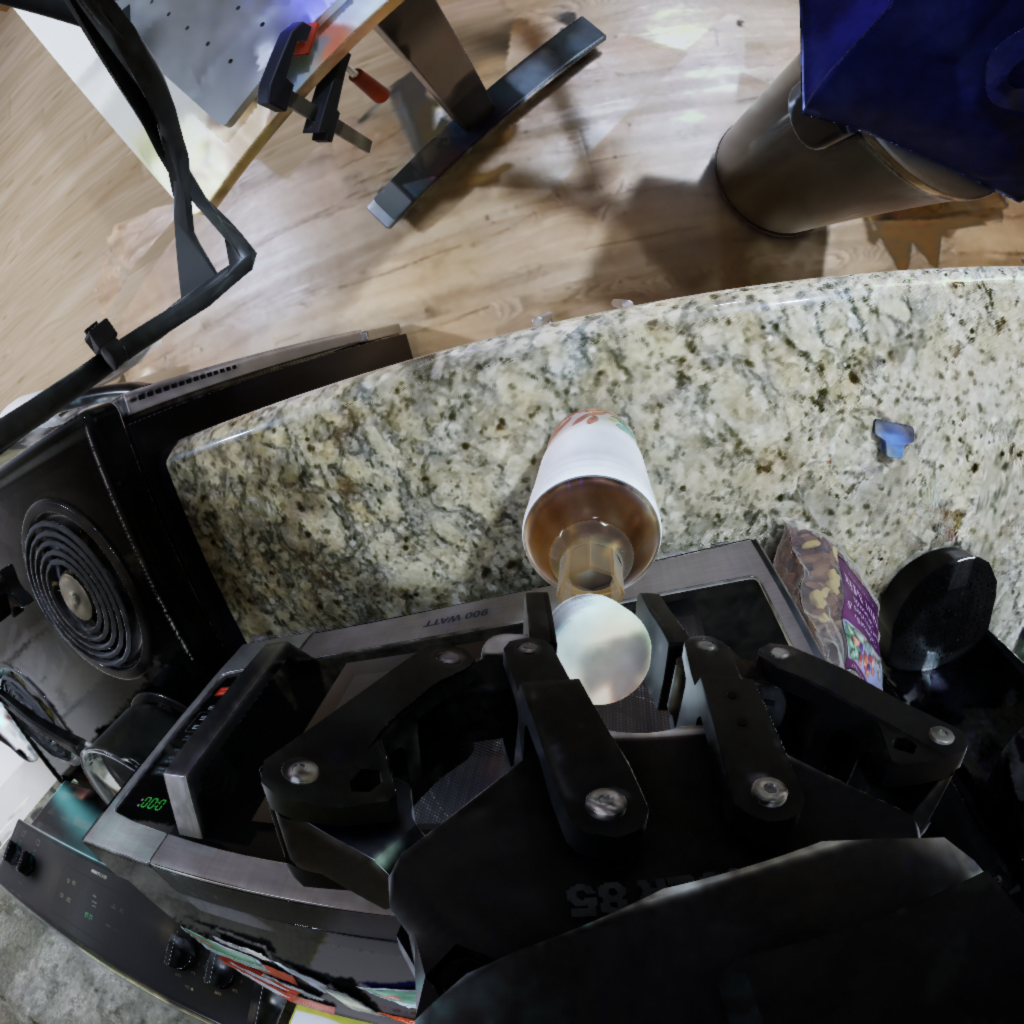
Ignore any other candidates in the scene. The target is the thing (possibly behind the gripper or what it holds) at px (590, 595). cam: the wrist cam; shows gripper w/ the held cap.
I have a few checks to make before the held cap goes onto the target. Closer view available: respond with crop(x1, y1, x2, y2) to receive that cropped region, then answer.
crop(490, 570, 700, 780)
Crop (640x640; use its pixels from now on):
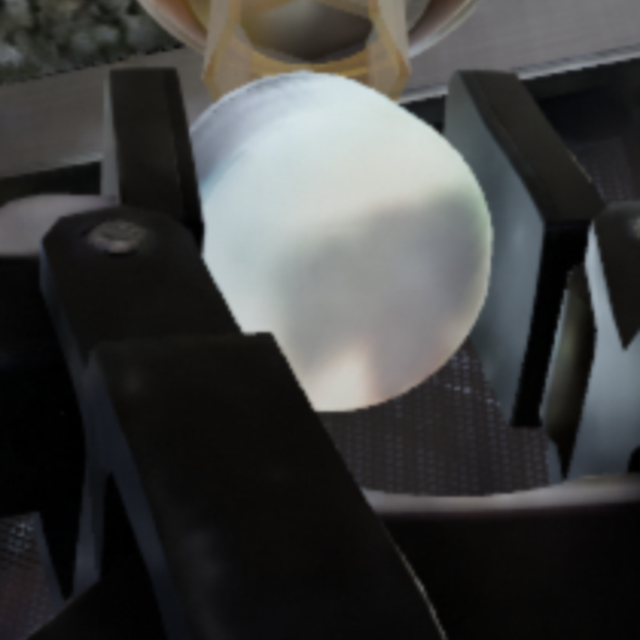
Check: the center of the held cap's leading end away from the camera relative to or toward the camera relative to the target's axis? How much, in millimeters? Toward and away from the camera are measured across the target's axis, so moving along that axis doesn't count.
0 mm
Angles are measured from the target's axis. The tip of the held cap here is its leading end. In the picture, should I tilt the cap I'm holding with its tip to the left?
No
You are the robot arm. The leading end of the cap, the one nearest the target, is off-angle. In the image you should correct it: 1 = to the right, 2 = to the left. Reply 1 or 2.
1
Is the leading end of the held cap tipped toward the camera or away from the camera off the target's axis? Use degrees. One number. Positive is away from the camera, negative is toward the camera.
+22
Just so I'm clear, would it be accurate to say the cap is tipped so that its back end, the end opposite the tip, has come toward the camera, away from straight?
Yes
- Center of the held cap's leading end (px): (300,211)
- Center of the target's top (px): (306,76)
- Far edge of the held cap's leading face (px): (304,345)
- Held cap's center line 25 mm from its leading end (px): (340,280)
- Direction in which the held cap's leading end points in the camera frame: [-0.01, -0.02, 1.00]
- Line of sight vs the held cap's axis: 17°
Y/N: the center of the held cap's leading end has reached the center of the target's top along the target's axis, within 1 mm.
No
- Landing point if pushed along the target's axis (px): (303,74)
